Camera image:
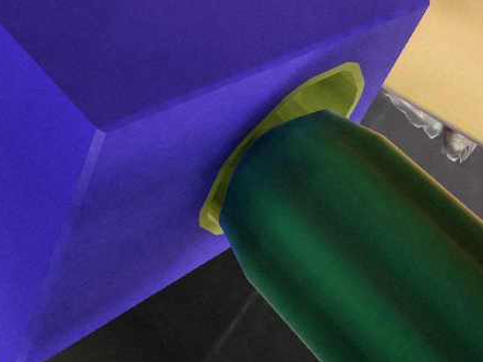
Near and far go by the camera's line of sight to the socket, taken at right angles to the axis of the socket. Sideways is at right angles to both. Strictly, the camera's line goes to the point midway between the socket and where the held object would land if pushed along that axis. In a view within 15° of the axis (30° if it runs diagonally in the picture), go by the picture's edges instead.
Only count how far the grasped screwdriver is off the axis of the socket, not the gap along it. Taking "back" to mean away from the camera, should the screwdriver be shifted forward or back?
back
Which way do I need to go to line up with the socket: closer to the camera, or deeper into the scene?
Deeper into the scene.
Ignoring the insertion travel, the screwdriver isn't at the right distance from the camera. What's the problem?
It's too close to the camera.
